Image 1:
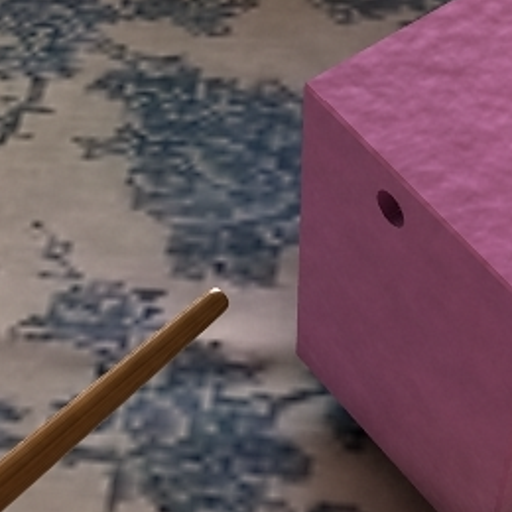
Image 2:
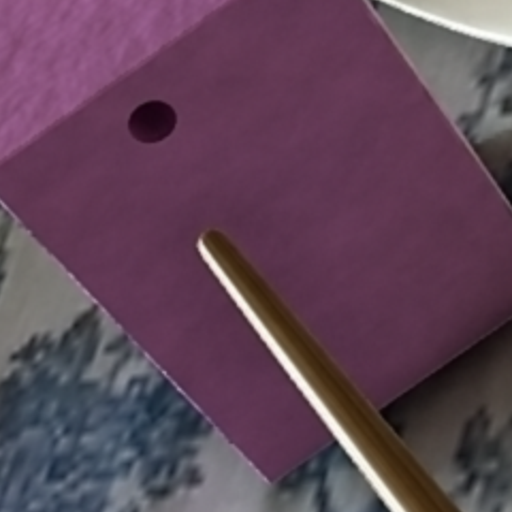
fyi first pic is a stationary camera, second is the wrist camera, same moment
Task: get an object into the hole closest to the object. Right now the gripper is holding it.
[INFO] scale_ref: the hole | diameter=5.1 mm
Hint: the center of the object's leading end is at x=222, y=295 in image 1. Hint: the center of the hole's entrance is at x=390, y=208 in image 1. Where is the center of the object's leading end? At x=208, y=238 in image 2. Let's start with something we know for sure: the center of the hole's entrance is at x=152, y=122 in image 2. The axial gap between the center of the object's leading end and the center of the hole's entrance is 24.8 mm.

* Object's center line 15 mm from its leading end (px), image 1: x=124, y=379
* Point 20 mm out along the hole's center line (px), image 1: x=255, y=289
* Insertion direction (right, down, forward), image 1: [0.82, -0.47, 0.32]
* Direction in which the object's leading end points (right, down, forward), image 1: [0.74, -0.61, 0.28]
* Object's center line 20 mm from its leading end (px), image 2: x=306, y=361
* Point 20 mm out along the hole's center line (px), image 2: x=208, y=230
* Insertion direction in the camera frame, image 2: [-0.40, -0.62, 0.67]
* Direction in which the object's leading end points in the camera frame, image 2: [-0.54, -0.61, 0.58]
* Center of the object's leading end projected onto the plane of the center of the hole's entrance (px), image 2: x=138, y=102
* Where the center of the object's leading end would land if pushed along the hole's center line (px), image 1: x=393, y=194

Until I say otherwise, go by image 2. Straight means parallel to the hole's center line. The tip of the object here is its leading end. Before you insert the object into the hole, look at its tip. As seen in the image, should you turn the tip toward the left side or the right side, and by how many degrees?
The right side, 7.9 degrees

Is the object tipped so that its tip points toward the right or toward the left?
Its tip points toward the left.

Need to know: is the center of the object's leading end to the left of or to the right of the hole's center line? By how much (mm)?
0.3 mm left

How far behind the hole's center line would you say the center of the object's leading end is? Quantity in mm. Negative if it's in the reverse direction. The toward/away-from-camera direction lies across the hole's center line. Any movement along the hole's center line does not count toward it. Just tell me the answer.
-3.0

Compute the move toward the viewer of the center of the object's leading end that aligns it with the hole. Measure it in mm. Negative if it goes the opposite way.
-3.0

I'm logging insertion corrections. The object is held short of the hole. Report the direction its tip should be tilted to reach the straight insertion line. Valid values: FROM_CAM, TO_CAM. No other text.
FROM_CAM

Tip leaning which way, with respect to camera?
Toward the camera.
